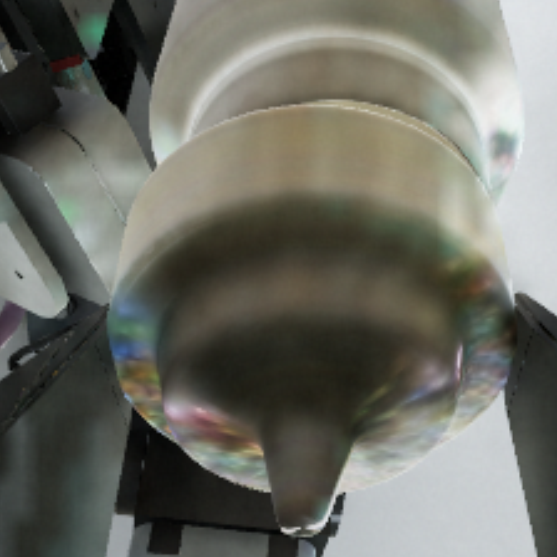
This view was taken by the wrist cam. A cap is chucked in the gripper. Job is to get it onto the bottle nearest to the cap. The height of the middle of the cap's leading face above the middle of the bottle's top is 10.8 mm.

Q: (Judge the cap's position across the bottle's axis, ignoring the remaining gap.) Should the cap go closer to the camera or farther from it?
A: Farther
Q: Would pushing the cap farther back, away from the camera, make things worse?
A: No
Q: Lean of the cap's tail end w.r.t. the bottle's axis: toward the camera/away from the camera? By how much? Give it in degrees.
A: 0°
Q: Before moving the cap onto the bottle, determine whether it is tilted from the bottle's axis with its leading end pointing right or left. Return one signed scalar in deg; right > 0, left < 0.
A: -1
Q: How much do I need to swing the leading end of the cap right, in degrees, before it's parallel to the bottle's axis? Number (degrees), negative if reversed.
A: 1
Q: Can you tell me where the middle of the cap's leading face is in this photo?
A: [315, 259]
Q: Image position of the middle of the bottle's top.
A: [336, 227]
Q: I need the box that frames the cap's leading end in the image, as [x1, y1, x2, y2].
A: [124, 102, 501, 381]
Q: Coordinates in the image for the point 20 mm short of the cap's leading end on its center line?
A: [314, 354]
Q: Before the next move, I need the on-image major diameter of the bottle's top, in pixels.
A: 313 px
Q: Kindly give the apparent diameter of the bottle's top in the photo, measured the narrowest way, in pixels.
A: 240 px
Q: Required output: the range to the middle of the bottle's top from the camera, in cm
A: 16.3 cm
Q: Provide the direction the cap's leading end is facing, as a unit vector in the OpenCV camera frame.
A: [-0.04, -0.63, 0.78]
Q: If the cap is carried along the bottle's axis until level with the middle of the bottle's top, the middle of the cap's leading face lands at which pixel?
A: [317, 215]
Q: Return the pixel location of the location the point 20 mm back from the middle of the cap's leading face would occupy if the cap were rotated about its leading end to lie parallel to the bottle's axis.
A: [311, 353]
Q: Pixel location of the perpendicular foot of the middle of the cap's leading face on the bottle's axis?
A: [336, 271]
